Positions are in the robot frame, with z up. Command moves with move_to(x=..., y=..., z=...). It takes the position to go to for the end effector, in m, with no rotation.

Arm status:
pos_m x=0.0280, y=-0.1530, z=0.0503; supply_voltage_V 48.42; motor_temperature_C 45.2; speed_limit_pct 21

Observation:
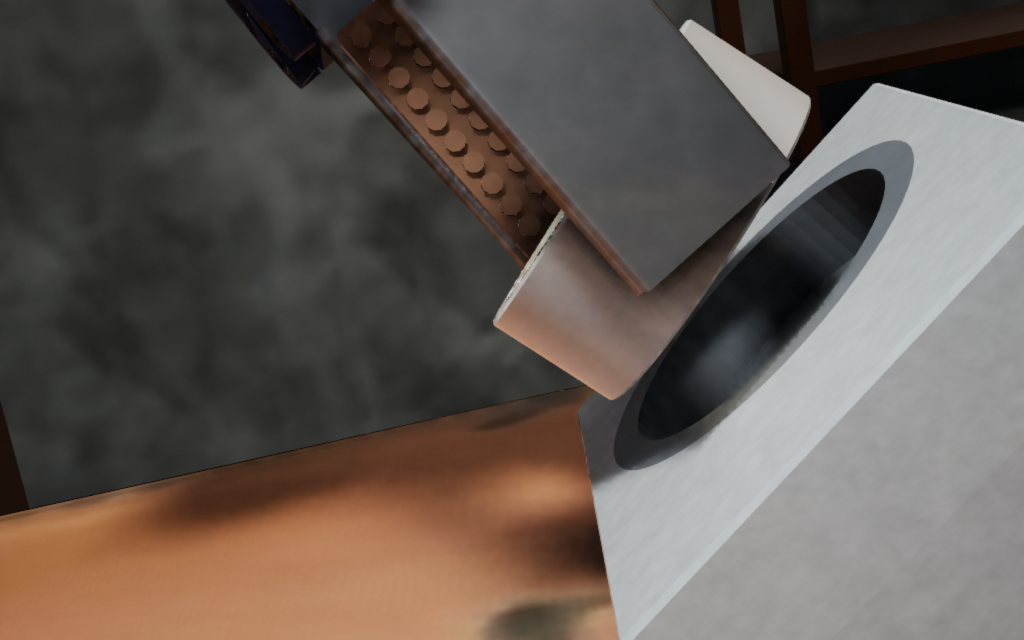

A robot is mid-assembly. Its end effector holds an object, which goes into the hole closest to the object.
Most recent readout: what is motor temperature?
45.2 C
